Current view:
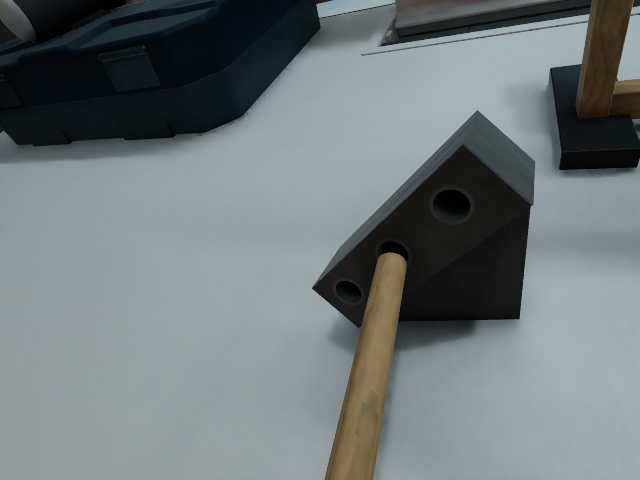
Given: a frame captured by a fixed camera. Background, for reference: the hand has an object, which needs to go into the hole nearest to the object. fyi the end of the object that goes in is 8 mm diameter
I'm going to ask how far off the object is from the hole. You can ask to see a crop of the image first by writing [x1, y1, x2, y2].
[340, 210, 480, 350]
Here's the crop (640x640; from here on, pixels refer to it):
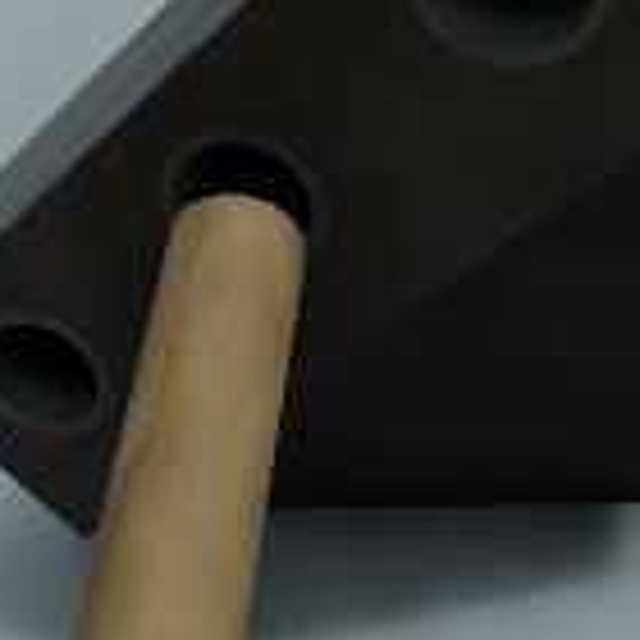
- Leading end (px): (239, 233)
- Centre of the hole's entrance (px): (242, 203)
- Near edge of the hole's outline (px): (267, 151)
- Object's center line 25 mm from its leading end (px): (174, 559)
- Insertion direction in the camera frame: [0.41, -0.53, 0.74]
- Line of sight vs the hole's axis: 38 degrees
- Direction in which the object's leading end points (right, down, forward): [0.26, -0.61, 0.74]
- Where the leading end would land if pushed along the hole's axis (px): (260, 189)
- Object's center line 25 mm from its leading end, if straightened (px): (102, 516)

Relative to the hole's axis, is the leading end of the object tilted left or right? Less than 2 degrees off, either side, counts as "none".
Left

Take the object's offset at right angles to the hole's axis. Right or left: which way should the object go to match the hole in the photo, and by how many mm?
Left, 0.6 mm

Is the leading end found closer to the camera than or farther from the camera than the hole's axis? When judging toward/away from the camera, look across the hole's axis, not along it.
Closer

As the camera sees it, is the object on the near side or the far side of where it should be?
the near side

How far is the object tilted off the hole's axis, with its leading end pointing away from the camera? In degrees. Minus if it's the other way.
-2
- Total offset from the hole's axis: 1.8 mm
